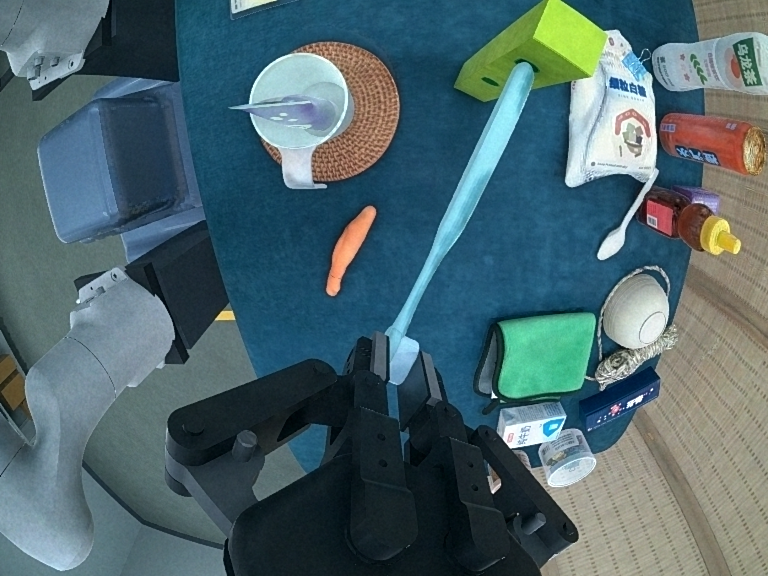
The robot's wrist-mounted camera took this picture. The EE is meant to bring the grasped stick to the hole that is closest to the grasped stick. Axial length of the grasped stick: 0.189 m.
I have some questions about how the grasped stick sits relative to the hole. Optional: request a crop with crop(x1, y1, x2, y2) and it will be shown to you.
crop(450, 40, 580, 170)
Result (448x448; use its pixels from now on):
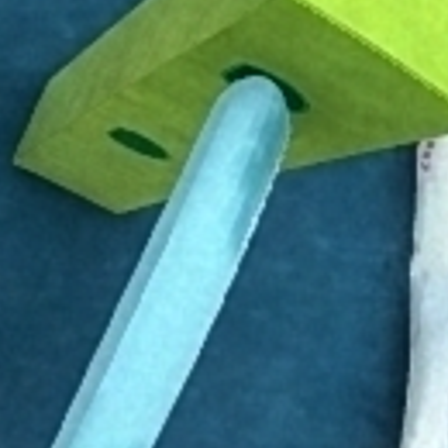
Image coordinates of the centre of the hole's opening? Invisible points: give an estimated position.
(263, 87)
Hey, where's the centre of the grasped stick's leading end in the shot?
(262, 90)
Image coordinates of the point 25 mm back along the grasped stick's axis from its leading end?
(217, 190)
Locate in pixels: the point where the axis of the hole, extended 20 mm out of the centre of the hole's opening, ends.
(221, 180)
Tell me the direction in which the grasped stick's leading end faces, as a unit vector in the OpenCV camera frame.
[0.45, -0.89, -0.05]
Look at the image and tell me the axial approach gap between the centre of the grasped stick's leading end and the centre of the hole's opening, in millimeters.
3.4 mm
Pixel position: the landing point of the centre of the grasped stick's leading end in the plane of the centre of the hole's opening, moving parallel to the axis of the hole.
(269, 74)
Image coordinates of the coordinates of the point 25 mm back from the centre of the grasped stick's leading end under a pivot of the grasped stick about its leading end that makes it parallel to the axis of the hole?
(208, 212)
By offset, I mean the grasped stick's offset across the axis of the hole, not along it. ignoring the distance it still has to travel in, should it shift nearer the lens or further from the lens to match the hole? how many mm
further from the lens, 7.5 mm
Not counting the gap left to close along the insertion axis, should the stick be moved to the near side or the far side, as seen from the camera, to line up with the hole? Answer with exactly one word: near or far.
far
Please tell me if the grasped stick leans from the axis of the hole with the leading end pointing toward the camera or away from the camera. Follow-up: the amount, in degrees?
away, 22 degrees
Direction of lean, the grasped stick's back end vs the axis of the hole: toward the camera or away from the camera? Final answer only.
toward
